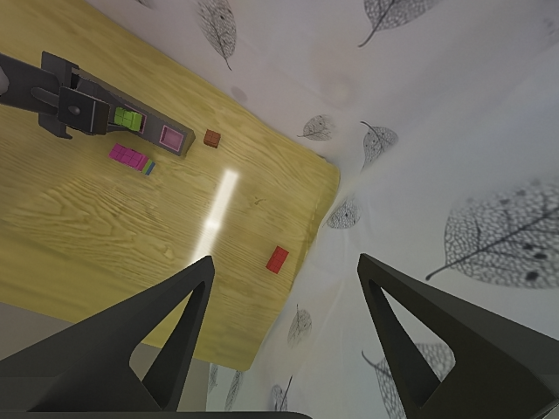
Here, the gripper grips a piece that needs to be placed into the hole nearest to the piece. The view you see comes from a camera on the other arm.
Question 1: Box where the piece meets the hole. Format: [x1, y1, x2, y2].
[90, 70, 190, 170]
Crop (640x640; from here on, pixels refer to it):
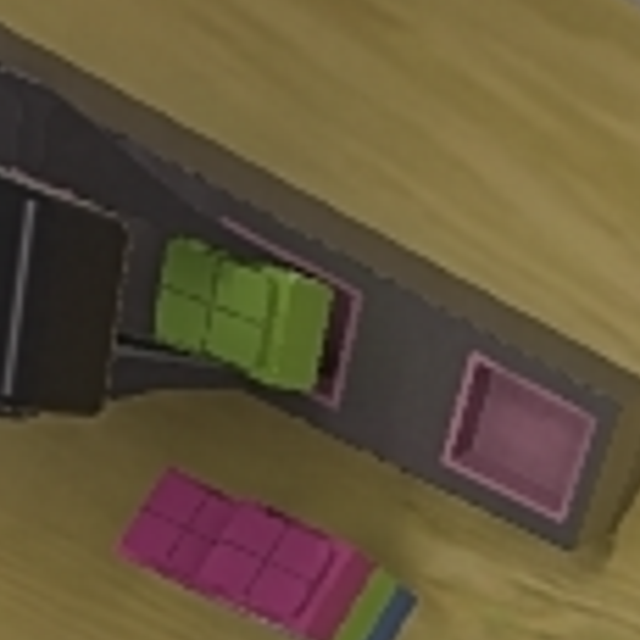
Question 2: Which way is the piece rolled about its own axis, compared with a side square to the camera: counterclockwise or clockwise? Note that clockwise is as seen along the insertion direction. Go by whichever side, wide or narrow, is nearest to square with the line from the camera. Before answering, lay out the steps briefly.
Across its leading end, its midline runs from (257, 370) to (277, 264)
Square to the camera, that would run from (266, 373) to (267, 261)
So it's rolled about 9° clockwise
Answer: Clockwise
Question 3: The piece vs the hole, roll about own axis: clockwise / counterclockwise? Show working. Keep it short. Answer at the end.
Across its leading end, its midline runs from (257, 370) to (277, 264)
Matched to the hole, that would run from (249, 367) to (284, 268)
So it's rolled about 8° counterclockwise
Answer: Counterclockwise
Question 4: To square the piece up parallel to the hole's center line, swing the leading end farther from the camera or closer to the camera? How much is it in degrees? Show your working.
Leading end at (267, 318)
20 mm back along its center line: (221, 307)
If it were straight, that would be at (224, 326)
The difference has a component of 5.9 px closer to the camera
At about 3.35 px/mm, that's 5.9 / 3.35 = 1.8 mm
Its rear end leans asin(1.8 / 20) = 5° that way, so its leading end points farther from the camera
Answer: Closer, 5 degrees
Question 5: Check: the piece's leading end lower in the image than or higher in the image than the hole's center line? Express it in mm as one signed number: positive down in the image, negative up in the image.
-0.4
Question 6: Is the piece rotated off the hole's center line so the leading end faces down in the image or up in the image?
Down
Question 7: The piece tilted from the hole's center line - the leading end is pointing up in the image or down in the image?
Down
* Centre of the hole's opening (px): (281, 316)
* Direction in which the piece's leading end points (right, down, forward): [-0.10, -0.30, 0.95]
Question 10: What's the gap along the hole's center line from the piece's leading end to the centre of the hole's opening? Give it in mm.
Unclear at this size: roughly 0 to 46 mm. A closer look would settle it.
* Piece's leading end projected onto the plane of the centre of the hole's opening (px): (280, 315)
